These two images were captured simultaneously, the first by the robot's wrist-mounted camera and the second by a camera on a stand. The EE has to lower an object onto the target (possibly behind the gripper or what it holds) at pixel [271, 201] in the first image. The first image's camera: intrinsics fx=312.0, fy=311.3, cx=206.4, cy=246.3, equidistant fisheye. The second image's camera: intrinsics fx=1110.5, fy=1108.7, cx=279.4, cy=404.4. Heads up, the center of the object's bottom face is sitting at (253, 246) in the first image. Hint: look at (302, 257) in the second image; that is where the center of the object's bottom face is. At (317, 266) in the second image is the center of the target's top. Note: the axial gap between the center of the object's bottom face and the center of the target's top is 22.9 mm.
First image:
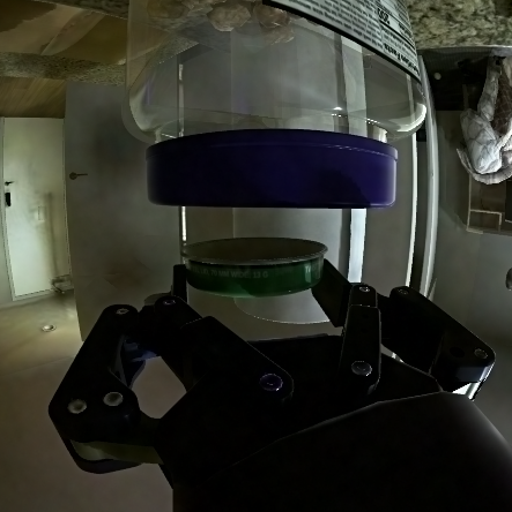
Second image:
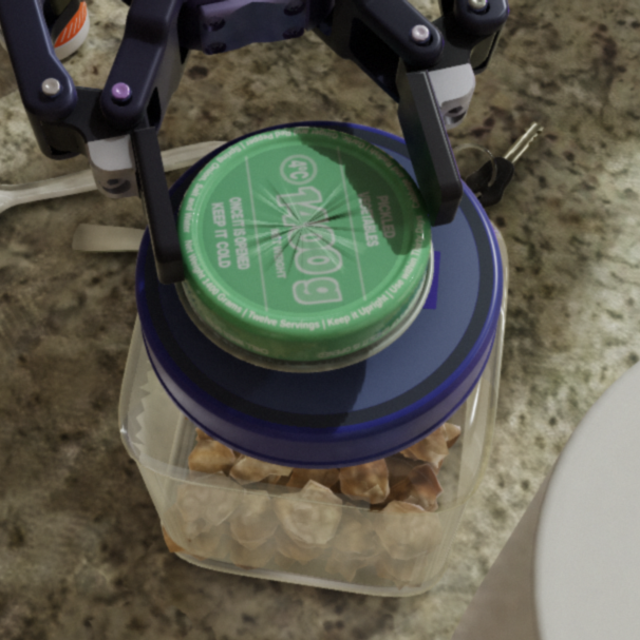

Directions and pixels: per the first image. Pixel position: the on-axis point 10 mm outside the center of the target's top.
(271, 222)
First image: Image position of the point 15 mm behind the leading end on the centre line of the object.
(254, 274)
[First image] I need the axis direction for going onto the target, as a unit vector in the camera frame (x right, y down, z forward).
[-0.02, -0.98, -0.18]
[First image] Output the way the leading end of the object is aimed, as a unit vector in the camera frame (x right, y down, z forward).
[-0.04, -0.99, -0.15]
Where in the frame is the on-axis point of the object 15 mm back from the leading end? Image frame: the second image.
(303, 227)
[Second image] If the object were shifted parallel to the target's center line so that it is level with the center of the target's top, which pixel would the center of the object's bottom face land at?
(303, 296)
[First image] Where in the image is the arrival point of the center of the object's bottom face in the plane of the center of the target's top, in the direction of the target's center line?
(253, 200)
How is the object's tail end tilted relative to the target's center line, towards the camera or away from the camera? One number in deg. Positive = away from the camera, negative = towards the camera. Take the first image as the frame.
-1
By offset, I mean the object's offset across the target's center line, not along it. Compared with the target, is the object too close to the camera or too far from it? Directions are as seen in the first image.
Too far
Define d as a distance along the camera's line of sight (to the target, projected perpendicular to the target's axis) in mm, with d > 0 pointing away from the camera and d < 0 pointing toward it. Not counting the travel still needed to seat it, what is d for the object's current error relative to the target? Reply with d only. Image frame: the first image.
7
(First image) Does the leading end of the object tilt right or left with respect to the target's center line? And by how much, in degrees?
left, 2 degrees
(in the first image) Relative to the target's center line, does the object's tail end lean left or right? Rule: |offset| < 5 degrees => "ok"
ok
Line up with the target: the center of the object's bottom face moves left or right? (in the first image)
right
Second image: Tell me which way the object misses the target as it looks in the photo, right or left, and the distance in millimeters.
Left, 4 millimeters
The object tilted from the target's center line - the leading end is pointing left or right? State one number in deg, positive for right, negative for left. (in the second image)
-1
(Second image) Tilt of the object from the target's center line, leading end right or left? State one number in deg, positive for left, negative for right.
+1
